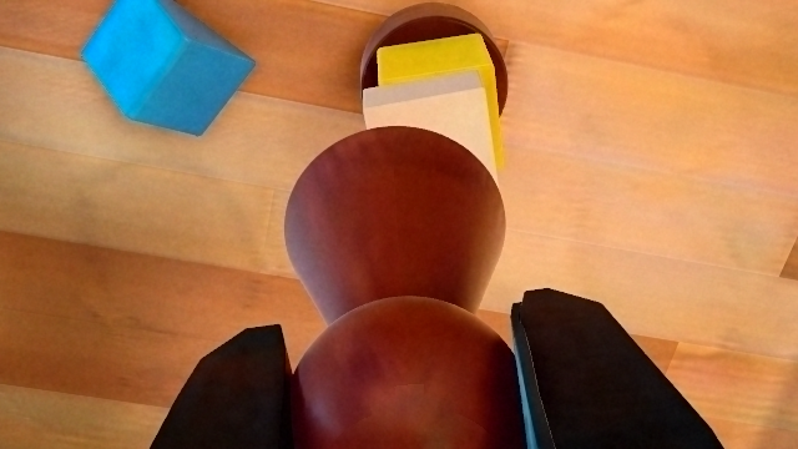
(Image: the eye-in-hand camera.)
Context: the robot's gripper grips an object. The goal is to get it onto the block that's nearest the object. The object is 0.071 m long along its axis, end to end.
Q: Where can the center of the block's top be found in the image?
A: [433, 154]
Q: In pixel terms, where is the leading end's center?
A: [395, 227]
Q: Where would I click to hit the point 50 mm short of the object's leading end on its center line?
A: [409, 397]
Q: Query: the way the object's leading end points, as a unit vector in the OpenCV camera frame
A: [-0.04, -0.44, 0.89]
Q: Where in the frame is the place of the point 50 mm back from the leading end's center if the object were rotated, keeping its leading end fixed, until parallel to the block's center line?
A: [406, 403]
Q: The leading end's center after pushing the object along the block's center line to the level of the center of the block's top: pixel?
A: [387, 120]
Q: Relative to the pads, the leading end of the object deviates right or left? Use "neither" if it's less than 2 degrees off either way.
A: neither
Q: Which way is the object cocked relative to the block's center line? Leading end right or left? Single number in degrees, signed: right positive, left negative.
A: -0.6
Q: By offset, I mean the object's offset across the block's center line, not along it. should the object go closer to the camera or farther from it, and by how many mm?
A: farther from the camera, 10.0 mm
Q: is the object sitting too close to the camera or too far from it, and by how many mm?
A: too close to the camera, 10.0 mm
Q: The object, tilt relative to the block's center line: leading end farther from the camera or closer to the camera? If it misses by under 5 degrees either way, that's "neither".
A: neither
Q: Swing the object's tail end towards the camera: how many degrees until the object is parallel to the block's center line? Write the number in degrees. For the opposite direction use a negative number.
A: -0.9
